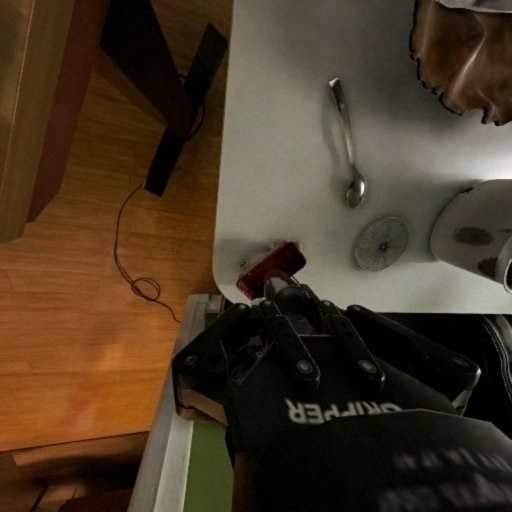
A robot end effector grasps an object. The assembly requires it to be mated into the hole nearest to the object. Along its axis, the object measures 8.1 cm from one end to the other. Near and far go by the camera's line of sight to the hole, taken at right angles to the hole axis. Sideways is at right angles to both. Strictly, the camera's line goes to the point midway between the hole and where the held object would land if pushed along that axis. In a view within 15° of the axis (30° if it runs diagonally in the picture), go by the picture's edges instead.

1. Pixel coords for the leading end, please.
[275, 280]

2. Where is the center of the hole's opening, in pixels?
[271, 273]

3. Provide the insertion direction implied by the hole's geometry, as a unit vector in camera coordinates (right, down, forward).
[-0.18, -0.41, 0.90]

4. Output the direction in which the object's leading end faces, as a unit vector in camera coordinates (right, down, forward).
[-0.06, -0.09, 0.99]

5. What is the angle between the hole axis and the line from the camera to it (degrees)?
34°

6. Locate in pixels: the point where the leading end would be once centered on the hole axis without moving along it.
[275, 280]

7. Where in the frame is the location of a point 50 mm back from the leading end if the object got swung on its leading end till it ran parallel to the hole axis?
[288, 306]

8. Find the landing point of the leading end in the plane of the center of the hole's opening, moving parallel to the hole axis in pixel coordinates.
[271, 273]

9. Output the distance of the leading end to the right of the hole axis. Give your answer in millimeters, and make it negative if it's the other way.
0

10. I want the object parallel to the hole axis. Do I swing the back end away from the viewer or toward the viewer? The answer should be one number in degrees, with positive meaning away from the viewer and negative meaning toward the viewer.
20

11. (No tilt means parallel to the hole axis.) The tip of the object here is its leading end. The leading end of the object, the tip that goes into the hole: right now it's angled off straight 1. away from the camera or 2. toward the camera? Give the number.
1
